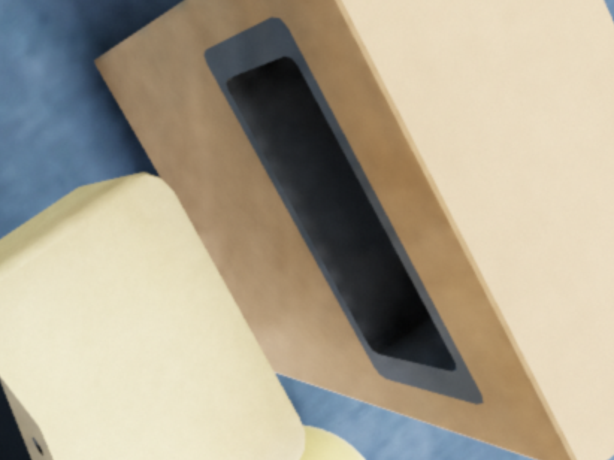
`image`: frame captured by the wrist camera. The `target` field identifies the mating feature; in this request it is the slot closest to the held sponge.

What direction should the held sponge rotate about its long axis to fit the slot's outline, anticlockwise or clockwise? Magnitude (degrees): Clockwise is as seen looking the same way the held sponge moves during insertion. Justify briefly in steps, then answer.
Across its leading end, its midline runs from [134, 178] to [274, 426]
Matched to the slot, that would run from [132, 179] to [277, 427]
So it's rolled about 2° clockwise
=> 2° anticlockwise
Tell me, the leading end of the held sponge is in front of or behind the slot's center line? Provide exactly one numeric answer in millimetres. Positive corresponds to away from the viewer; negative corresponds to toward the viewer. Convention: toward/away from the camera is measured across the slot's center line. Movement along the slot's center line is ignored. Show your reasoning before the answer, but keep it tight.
Leading end at [207, 306], slot at [336, 220]
Gap along the axis ≈ 33.8 mm
Pushed straight in, it lands at [331, 222]
Its miss has a component of 4.9 px away from the viewer
Scale that way ≈ 2.06 px/mm
Offset = 4.9 / 2.06 = 2.4 mm
=> 2.4
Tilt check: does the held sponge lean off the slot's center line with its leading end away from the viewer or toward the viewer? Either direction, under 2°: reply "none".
Away
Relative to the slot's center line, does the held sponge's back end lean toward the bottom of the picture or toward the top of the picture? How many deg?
3° down
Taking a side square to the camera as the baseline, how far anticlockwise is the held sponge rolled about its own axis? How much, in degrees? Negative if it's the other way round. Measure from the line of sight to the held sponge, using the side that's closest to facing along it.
-20
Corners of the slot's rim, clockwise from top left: [223, 80], [291, 53], [460, 373], [372, 352]
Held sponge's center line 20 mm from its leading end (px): [136, 360]
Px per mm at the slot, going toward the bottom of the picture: 4.7
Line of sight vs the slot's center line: 65°
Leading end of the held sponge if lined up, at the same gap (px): [210, 306]
